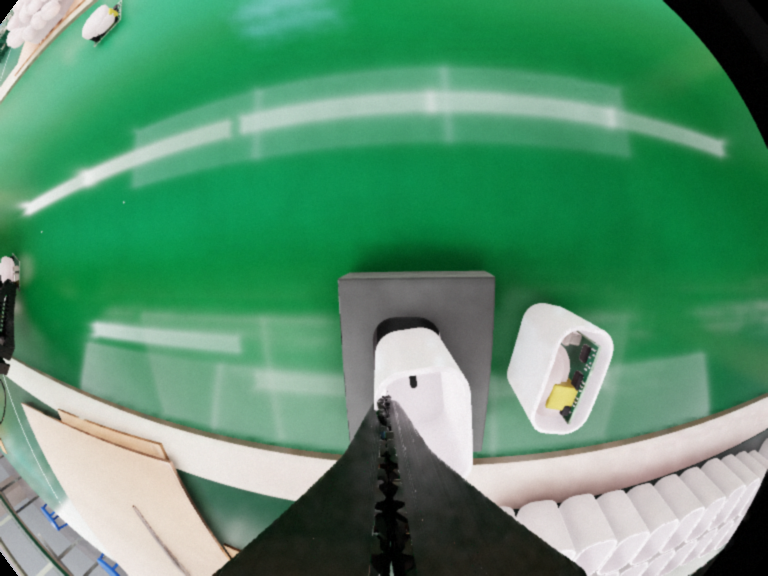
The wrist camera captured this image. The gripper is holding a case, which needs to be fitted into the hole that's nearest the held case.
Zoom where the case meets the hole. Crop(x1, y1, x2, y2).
crop(300, 240, 540, 480)
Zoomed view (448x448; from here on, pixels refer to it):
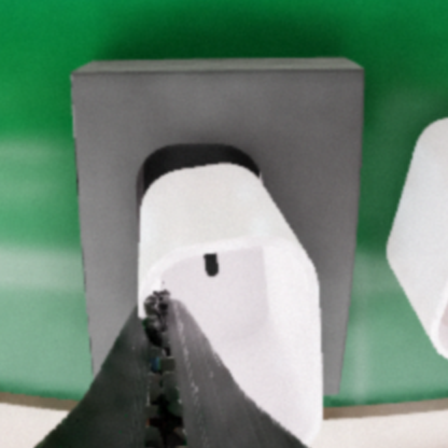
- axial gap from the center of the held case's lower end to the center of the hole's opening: 3.6 mm
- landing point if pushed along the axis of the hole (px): [211, 255]

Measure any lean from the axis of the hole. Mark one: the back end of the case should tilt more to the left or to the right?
left

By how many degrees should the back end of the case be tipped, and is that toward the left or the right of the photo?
7.5°, toward the left.

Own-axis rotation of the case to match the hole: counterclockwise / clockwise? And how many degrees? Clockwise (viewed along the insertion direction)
6.6 degrees clockwise

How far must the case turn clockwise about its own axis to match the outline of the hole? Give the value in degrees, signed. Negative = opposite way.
+6.6

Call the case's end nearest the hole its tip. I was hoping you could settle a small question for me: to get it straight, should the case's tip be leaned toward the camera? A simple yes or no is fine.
Yes
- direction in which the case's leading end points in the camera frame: [-0.01, -0.13, 0.99]
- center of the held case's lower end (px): [211, 262]
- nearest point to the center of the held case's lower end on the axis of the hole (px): [198, 249]

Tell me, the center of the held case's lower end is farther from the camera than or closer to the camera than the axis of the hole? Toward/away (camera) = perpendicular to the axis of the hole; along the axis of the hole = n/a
farther

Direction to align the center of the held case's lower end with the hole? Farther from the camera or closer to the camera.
closer

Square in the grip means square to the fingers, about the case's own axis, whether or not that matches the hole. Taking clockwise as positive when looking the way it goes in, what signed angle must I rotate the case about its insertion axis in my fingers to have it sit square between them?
6.6°

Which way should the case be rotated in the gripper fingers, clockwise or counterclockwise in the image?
Clockwise

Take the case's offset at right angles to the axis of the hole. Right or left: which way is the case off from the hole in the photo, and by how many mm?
Right, 3.0 mm

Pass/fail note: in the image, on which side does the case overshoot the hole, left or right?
Right
